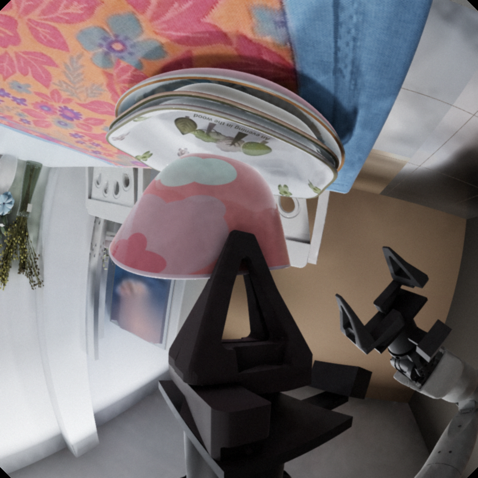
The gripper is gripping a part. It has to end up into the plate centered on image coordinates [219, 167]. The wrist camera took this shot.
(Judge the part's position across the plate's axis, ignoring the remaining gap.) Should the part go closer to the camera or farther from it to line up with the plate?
Farther
